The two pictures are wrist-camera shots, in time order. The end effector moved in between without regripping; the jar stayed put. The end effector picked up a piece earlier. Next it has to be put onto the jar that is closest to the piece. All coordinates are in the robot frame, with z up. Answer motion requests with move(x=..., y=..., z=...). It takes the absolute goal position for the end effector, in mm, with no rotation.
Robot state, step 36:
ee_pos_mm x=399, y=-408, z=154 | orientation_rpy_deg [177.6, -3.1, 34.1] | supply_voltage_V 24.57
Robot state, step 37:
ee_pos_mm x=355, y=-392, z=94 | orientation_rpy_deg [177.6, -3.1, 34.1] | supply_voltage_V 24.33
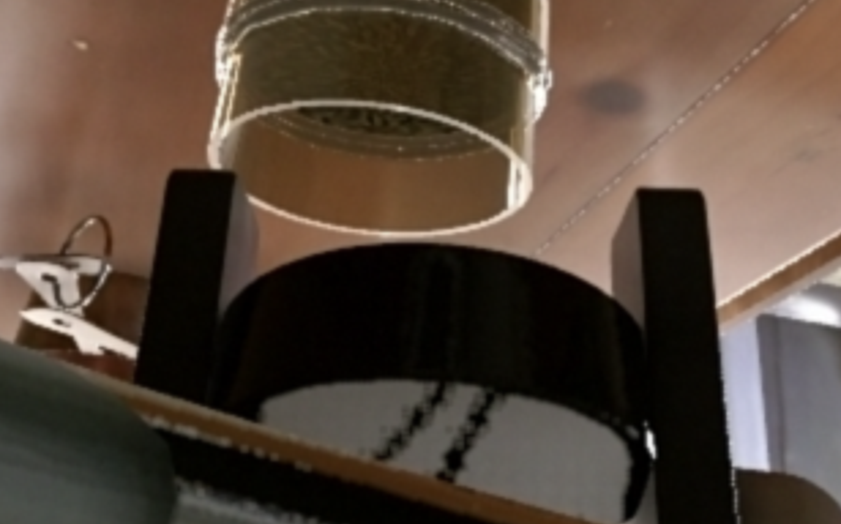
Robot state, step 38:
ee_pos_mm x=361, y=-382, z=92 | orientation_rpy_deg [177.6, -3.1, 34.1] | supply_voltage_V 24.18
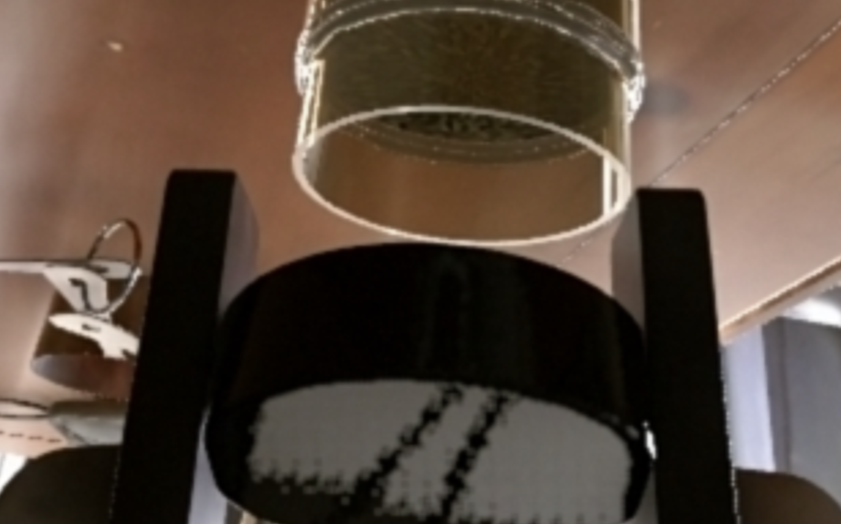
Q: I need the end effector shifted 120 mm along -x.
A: move(x=241, y=-382, z=92)
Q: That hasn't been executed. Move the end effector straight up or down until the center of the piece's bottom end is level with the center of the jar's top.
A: move(x=361, y=-382, z=72)
